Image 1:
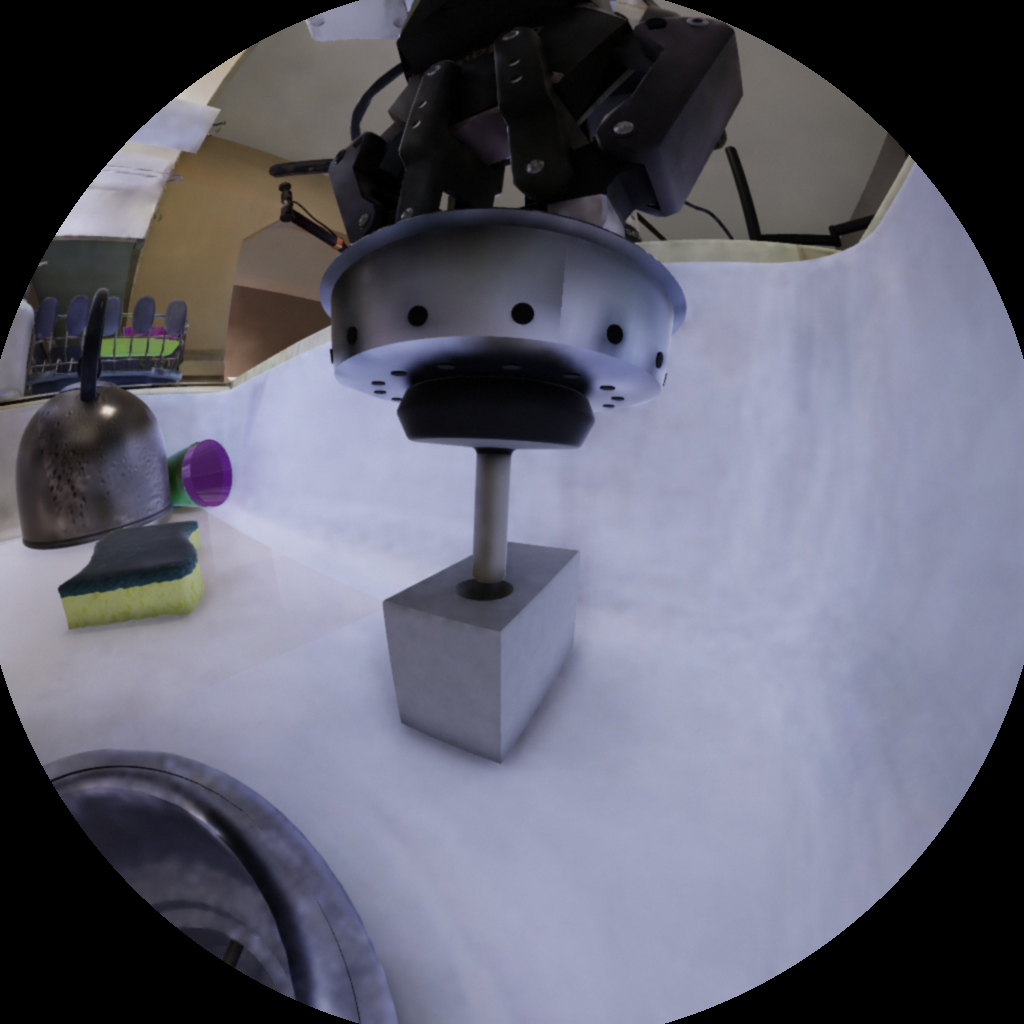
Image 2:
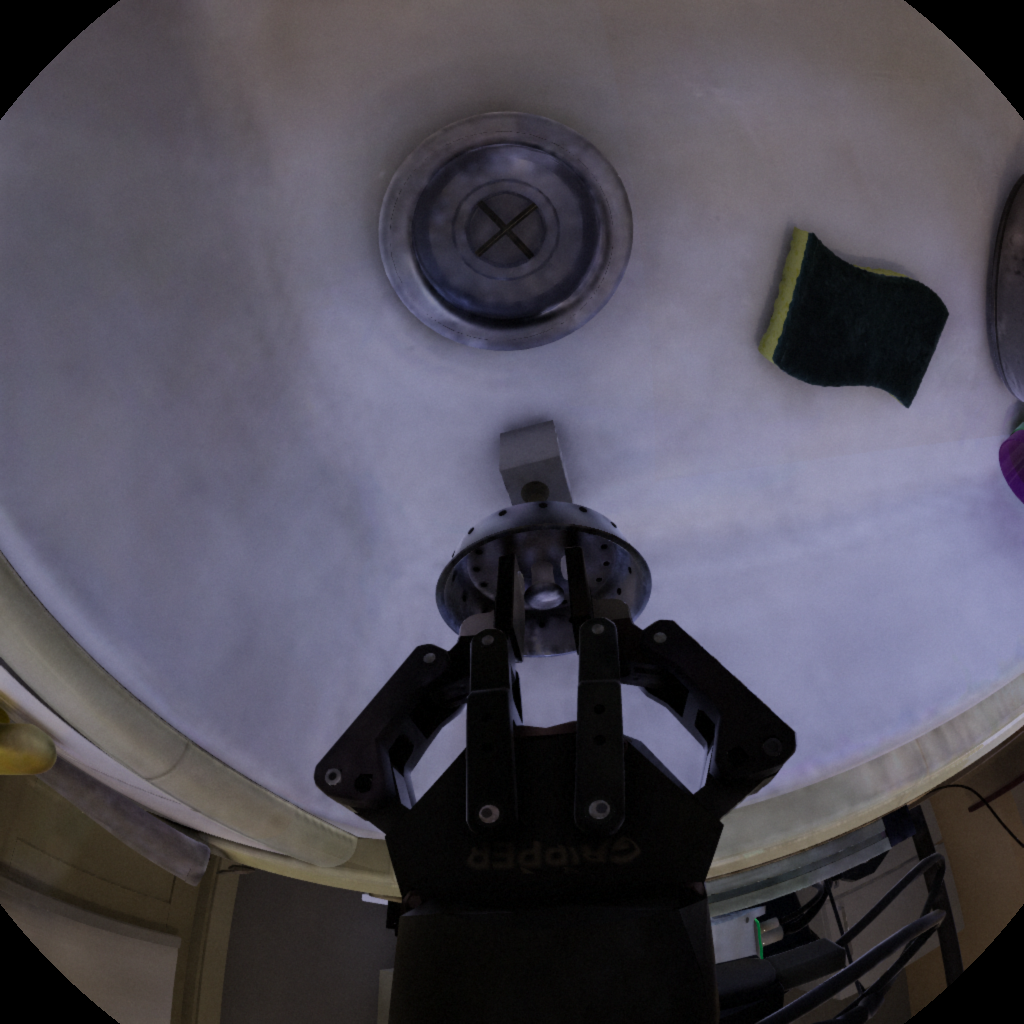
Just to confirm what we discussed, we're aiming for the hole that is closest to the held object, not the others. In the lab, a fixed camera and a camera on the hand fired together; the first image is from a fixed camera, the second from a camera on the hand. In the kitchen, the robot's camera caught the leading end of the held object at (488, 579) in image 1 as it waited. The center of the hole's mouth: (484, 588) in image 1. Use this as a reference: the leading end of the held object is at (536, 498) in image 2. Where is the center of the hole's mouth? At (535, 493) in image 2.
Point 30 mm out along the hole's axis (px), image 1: (483, 456)
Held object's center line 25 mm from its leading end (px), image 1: (493, 472)
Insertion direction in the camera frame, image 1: [-0.01, 0.98, 0.18]
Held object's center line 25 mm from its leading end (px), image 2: (539, 535)
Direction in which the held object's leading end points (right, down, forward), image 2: [-0.01, -0.66, 0.75]
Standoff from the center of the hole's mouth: 1.5 mm
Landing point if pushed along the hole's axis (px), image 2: (536, 496)
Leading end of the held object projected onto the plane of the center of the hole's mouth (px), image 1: (488, 585)

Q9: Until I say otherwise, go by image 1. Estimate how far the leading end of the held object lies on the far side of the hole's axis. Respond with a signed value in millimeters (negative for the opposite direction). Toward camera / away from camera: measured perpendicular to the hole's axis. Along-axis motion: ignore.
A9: 1.8

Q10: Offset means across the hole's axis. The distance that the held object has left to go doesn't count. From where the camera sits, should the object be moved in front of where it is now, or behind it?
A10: in front

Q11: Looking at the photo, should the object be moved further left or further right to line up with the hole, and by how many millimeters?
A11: Further left, 1.1 mm

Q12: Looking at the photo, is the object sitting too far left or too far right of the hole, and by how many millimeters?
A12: Too far right, 1.1 mm

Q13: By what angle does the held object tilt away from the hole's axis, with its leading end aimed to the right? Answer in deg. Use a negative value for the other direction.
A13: -2

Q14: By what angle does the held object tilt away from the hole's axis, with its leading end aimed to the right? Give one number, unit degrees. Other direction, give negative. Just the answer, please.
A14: -2

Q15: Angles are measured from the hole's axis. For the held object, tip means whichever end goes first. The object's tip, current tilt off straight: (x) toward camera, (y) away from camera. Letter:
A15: x
